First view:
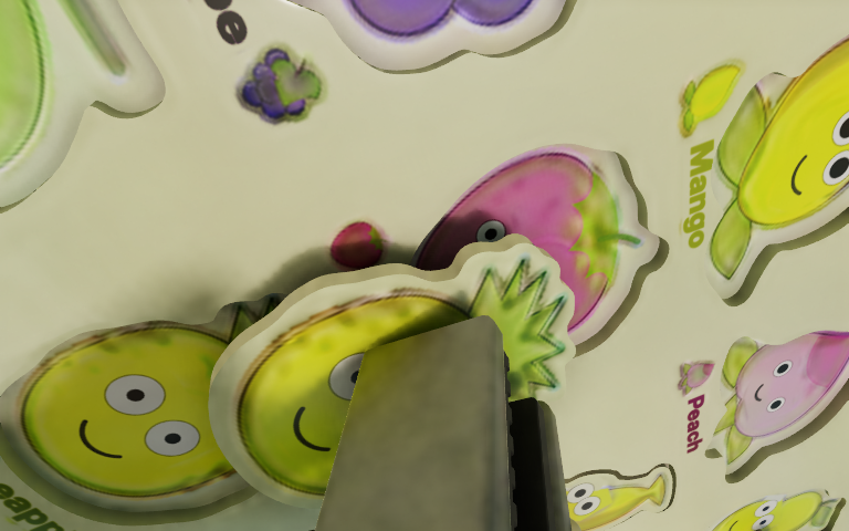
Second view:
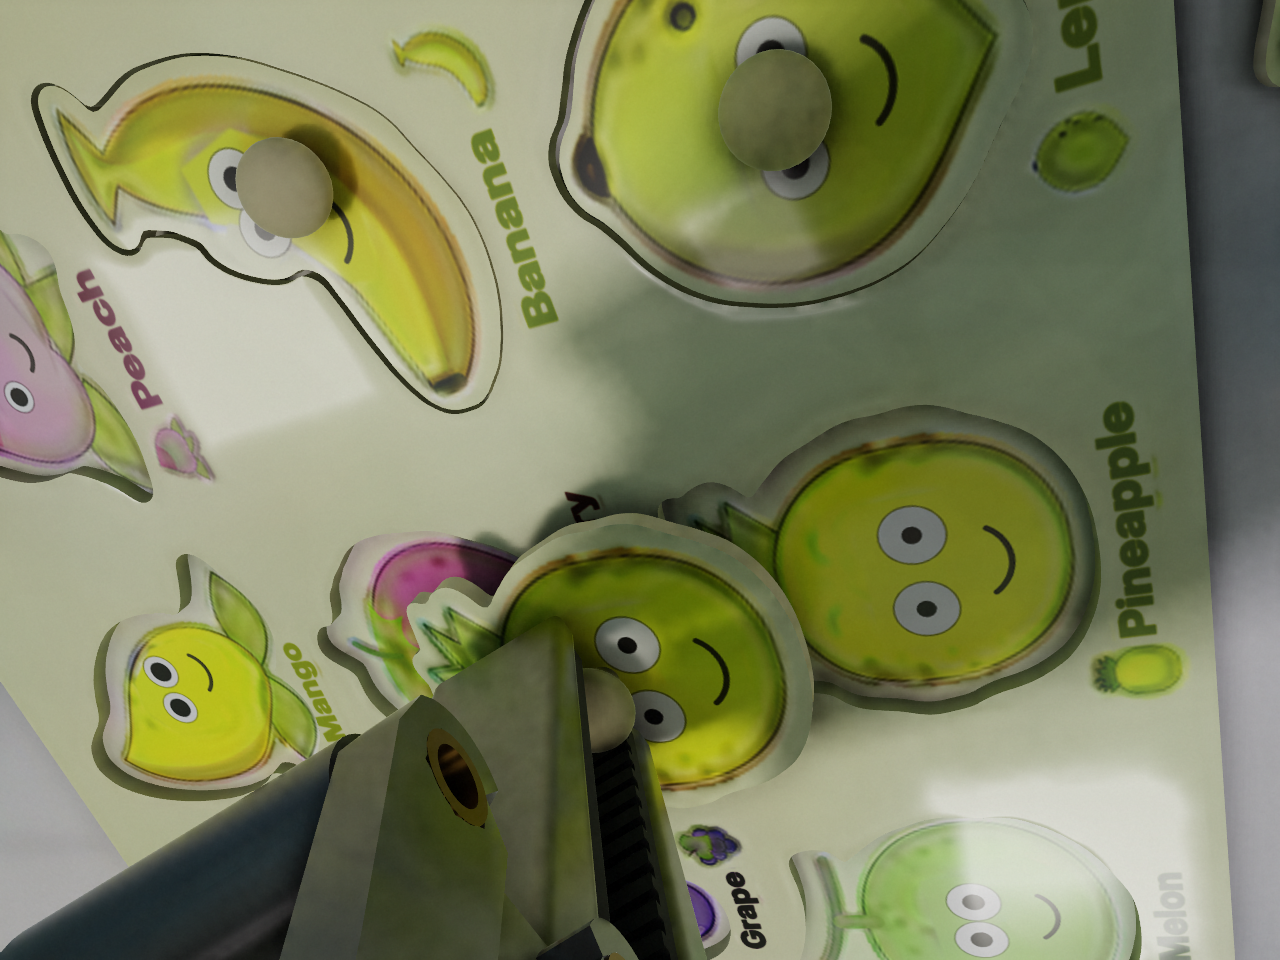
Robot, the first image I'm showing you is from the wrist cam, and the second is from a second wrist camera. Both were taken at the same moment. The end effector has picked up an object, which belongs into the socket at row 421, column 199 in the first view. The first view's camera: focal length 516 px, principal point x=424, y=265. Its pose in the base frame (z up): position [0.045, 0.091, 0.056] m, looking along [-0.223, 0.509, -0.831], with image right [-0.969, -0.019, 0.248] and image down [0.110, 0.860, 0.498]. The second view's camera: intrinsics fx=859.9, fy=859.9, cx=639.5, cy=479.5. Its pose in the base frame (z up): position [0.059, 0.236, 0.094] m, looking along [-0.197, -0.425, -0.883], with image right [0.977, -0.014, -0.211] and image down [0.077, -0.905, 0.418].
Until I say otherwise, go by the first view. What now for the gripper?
Move the object 36.5 mm left and 16.0 mm away from the camera. Then guide it straight in.
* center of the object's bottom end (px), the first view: x=406, y=375
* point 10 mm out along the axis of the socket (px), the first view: x=192, y=465
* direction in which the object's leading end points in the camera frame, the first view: [-0.28, -0.49, 0.83]
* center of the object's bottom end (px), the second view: x=605, y=671
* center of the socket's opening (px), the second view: x=862, y=580
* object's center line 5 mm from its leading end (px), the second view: x=595, y=692
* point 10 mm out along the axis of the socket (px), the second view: x=863, y=617
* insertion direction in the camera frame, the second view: [0.21, -0.42, 0.88]
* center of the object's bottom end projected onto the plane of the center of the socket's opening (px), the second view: x=621, y=629
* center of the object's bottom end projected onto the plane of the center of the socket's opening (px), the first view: x=393, y=335
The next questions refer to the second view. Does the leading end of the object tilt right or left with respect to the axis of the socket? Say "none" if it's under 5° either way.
none
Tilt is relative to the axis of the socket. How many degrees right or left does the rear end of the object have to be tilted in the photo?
2° right.
